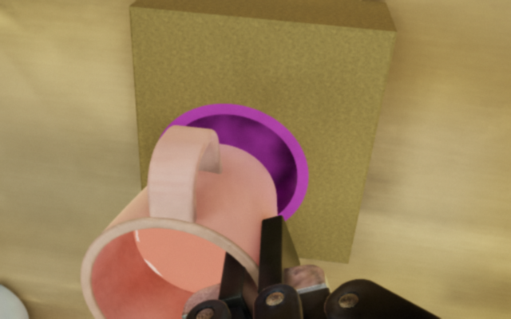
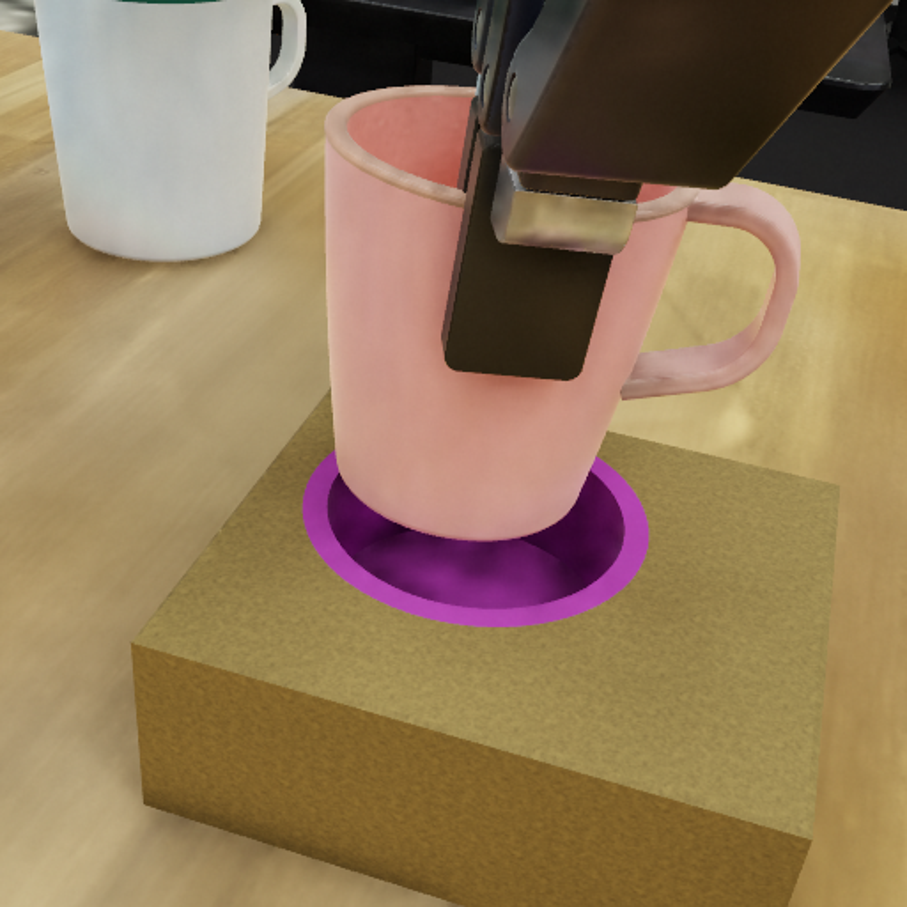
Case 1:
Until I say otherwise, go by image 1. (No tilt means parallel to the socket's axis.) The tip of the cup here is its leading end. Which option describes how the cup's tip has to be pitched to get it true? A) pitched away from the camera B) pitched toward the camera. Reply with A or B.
B
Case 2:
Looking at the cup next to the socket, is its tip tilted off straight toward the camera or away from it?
Its tip is tilted off away from the camera.
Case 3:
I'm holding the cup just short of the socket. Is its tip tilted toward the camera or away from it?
Away from the camera.
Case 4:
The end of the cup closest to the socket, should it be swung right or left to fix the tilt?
It should be swung left.
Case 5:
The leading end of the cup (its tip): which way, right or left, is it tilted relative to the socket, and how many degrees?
Right, 4°
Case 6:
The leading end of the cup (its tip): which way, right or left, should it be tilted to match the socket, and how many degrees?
Left, 4°
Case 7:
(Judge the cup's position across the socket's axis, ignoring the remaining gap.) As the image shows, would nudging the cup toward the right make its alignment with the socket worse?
No
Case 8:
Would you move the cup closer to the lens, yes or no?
Yes
